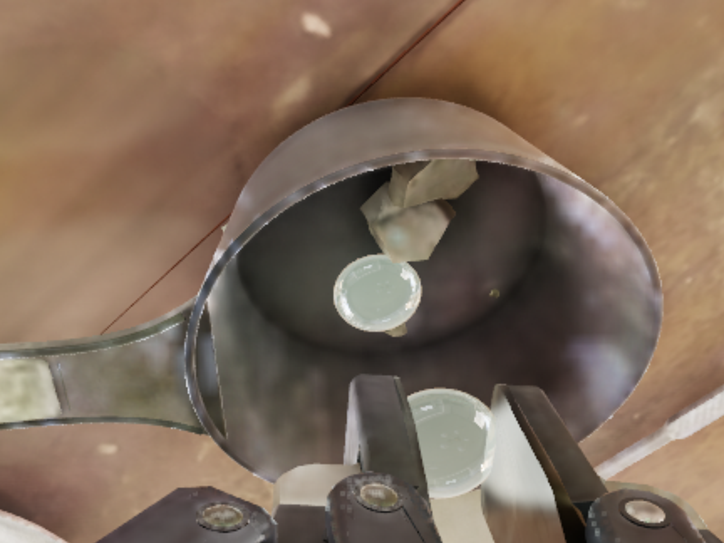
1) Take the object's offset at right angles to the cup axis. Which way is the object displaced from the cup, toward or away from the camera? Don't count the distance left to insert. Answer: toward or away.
toward

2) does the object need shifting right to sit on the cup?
yes

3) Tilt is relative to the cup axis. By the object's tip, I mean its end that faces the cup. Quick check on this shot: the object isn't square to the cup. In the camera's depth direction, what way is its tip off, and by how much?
Away from the camera, 9.5°

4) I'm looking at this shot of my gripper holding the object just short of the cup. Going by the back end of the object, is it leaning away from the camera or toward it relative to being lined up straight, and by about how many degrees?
Toward the camera, 9.5°
